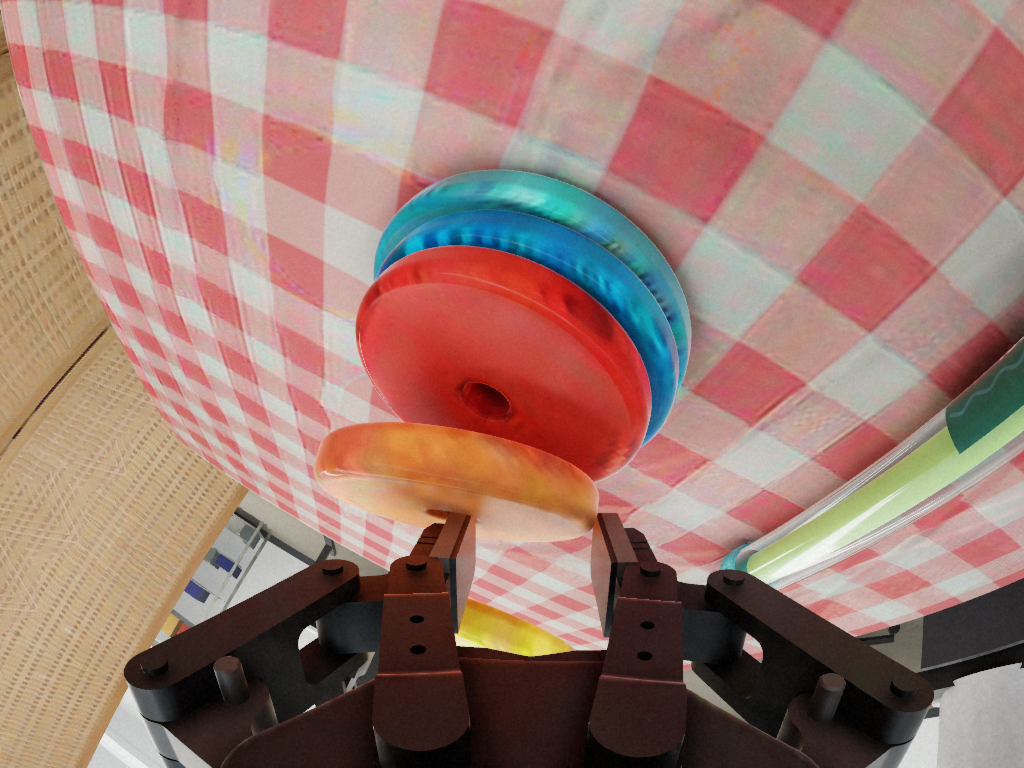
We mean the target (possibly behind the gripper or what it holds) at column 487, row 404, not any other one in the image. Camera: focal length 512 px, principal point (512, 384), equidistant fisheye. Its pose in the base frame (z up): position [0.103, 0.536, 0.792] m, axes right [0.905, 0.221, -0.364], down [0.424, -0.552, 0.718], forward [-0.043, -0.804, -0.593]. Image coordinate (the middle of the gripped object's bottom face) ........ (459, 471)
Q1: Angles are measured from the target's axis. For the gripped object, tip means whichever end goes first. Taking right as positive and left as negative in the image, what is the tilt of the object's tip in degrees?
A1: -16°

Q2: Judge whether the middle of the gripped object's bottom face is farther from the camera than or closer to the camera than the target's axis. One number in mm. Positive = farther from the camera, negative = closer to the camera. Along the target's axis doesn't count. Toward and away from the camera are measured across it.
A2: 14

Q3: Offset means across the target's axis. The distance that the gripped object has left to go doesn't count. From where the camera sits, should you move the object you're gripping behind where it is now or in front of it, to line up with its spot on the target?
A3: In front

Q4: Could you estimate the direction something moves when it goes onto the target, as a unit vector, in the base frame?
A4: [0.00, 0.00, -1.00]
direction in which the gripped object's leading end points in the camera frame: [0.14, -0.89, 0.42]
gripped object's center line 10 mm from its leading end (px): (453, 501)

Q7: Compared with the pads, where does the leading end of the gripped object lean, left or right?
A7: right

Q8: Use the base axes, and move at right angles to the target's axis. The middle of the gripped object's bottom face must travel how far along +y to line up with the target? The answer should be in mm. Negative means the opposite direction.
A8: 14
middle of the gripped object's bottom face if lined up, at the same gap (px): (463, 450)

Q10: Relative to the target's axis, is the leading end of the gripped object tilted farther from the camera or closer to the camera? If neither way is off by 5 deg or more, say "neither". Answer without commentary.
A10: closer

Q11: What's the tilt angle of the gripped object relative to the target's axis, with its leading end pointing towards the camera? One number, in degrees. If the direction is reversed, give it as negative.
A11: 10

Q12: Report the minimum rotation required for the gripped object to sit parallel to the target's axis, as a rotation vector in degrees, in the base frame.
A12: [-11, -16, 0]
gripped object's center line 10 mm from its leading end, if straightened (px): (445, 497)
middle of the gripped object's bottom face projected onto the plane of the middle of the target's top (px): (482, 426)
